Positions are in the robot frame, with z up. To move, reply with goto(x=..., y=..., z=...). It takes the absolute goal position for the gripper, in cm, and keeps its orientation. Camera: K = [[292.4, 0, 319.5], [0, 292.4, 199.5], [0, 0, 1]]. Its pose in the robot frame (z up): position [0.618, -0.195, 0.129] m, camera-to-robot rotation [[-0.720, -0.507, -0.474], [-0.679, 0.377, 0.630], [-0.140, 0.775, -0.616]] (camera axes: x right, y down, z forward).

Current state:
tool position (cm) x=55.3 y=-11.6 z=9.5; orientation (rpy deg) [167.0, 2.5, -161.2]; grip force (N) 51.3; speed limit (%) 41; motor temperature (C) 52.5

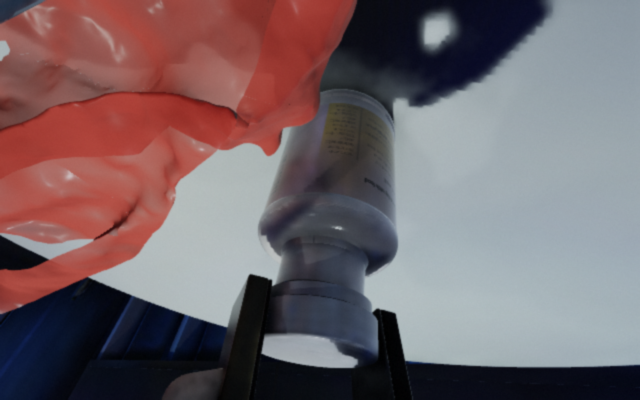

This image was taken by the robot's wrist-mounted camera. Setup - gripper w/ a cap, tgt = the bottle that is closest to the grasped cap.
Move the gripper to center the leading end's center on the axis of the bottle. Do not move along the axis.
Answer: goto(x=55.1, y=-11.4, z=9.5)
